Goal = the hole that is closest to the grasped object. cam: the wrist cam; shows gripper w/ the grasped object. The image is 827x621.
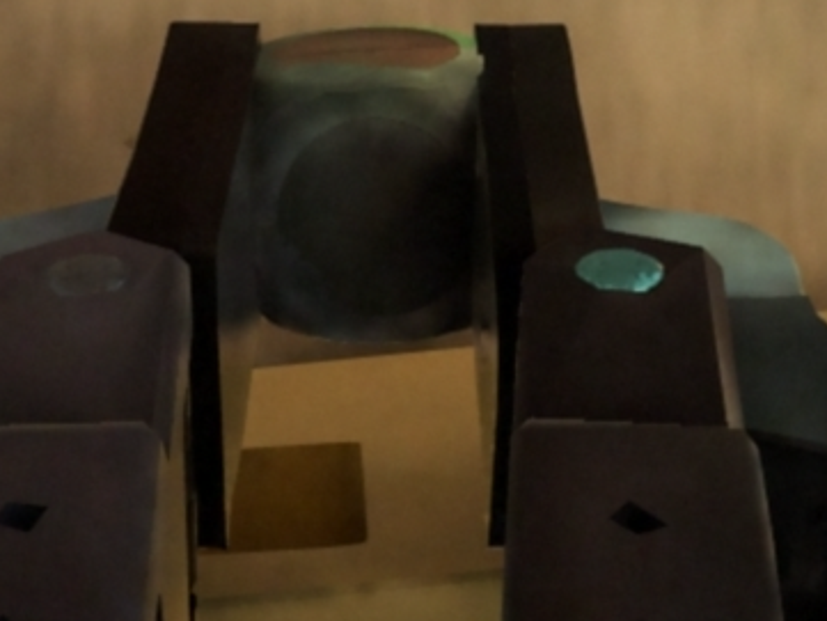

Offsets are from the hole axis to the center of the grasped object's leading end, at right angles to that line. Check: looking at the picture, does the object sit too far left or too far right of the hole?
Too far right
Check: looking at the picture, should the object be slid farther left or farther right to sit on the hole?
Farther left
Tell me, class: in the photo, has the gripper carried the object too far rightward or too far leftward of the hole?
It has carried it too far rightward.
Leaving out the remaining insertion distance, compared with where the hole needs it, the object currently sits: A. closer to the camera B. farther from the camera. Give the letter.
A
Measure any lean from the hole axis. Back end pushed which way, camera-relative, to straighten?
Away from the camera.
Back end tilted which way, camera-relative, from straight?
Toward the camera.
